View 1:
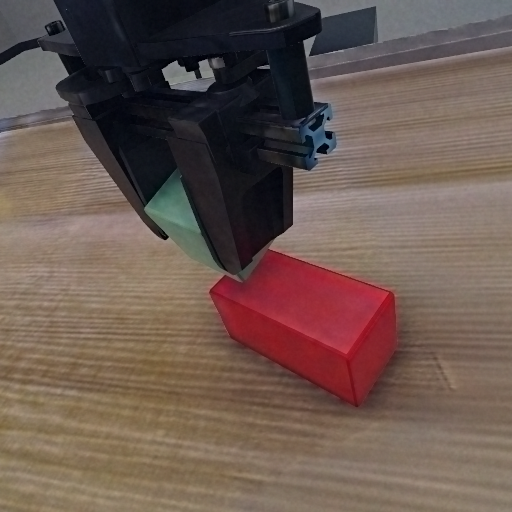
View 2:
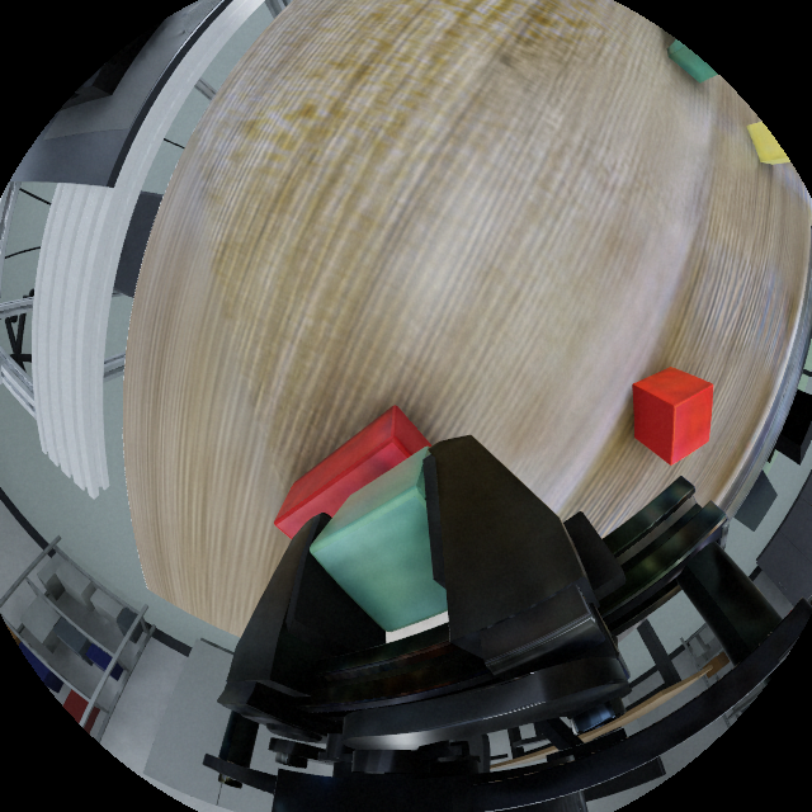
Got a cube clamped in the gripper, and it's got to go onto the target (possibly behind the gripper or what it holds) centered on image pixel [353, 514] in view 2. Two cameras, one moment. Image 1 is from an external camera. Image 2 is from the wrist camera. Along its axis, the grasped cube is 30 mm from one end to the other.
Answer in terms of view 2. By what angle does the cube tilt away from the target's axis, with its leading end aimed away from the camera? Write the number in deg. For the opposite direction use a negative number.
+11
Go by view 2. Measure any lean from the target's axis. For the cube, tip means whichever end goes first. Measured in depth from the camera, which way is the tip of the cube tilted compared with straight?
Away from the camera
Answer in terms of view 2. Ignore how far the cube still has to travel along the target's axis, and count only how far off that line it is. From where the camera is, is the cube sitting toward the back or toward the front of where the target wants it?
front
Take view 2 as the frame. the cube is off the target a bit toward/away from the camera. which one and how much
toward, 14.7 mm
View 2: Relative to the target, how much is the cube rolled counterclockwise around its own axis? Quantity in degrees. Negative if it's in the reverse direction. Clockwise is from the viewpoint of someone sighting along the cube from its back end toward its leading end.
-2
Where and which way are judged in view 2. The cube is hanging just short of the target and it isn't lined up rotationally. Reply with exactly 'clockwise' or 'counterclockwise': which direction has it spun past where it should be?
clockwise
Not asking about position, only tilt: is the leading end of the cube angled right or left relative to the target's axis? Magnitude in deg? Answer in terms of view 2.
Right, 10°
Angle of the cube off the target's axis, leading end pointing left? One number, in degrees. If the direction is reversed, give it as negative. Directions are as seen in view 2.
-10
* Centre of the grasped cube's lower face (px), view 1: (238, 239)
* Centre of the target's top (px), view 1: (293, 291)
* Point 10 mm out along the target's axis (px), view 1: (288, 271)
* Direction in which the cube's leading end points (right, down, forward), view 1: [0.41, 0.54, 0.74]
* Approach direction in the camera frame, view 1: [0.25, 0.72, 0.64]
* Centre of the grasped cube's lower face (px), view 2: (416, 510)
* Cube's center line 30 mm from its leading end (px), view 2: (399, 573)
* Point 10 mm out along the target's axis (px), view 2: (349, 533)
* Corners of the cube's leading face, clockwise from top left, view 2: (348, 495), (428, 443), (486, 522), (406, 565)
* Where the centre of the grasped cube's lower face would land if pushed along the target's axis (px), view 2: (415, 485)
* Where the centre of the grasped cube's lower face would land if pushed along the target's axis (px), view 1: (248, 264)
